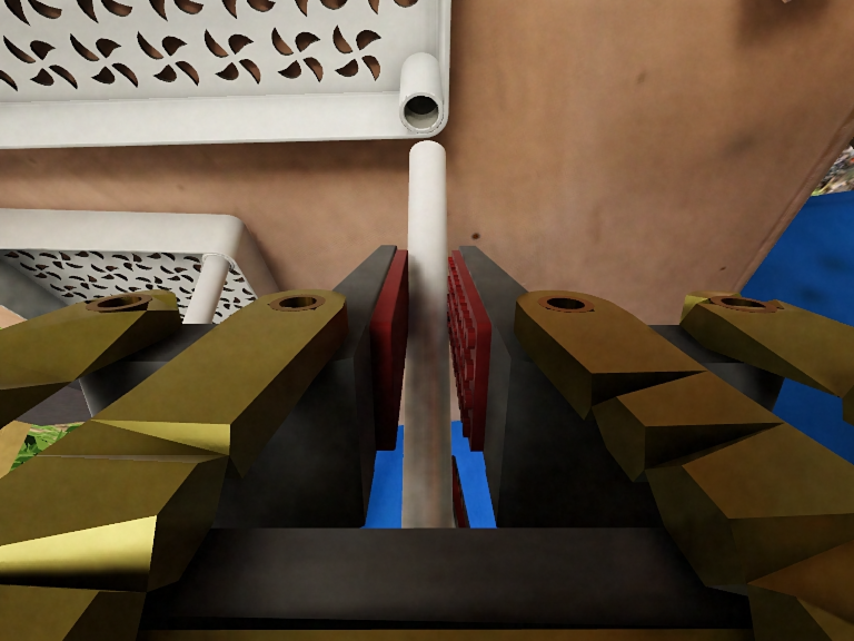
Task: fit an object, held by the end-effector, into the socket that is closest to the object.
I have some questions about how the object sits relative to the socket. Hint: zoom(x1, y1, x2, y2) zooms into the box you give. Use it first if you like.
zoom(310, 50, 520, 260)
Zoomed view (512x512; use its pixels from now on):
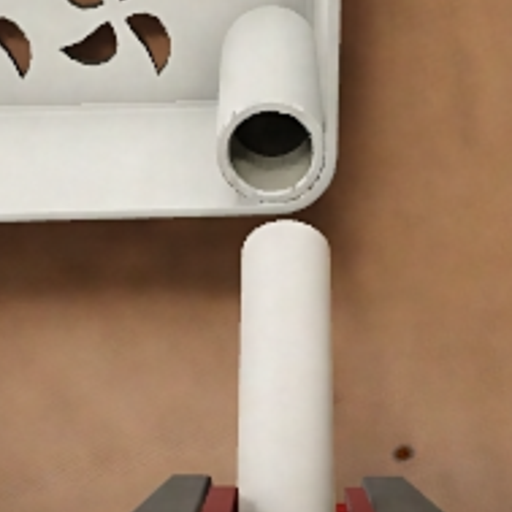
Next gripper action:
Swing the object's tail end 9° toward the viewer, pivoting on its leading end. Move the object 2 mm to the left and 2 mm toward the viewer. Then guide it straight in.
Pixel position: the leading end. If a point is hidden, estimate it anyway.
[286, 253]
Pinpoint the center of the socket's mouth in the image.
[271, 154]
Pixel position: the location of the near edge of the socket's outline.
[270, 112]
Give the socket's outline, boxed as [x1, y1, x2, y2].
[229, 112, 313, 193]
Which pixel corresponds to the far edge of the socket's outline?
[271, 193]
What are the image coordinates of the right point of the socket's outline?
[313, 154]
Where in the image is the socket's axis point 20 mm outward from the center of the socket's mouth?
[270, 244]
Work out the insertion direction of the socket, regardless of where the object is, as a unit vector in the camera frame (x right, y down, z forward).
[-0.01, -0.87, 0.49]
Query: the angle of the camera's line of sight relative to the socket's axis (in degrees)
33°
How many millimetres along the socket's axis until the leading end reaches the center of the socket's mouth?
19 mm
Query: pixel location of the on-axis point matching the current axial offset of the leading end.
[270, 239]
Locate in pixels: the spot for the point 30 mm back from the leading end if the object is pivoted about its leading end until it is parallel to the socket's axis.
[287, 414]
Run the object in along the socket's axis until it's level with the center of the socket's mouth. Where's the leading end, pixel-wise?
[285, 169]
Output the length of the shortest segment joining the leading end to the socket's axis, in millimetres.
3 mm
